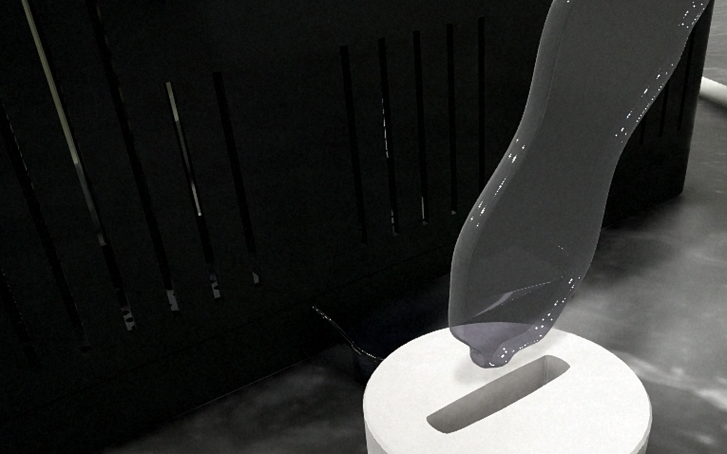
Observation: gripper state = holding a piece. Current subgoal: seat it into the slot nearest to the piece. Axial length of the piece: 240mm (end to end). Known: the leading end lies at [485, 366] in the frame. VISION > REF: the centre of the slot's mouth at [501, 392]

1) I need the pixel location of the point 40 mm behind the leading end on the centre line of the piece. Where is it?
[601, 96]
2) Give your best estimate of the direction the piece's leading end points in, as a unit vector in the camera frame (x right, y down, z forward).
[-0.29, 0.86, 0.41]
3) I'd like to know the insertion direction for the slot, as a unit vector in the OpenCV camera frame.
[0.09, 0.83, 0.56]
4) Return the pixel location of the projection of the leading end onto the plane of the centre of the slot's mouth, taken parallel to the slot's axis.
[485, 377]
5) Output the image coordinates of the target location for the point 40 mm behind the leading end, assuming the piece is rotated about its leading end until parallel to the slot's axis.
[492, 89]
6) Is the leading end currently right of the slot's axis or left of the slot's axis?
left
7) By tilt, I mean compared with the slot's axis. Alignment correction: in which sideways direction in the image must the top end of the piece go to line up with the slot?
Left
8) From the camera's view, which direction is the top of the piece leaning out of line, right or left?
Right
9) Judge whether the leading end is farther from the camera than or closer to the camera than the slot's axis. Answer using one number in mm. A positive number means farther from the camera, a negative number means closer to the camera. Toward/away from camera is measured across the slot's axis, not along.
3.6
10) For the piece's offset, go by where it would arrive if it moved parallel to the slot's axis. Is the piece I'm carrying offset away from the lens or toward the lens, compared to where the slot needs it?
It's offset away from the lens.
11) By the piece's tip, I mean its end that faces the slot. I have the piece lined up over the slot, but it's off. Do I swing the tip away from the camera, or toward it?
Away from the camera.
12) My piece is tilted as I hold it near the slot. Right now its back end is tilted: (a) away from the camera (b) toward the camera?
a
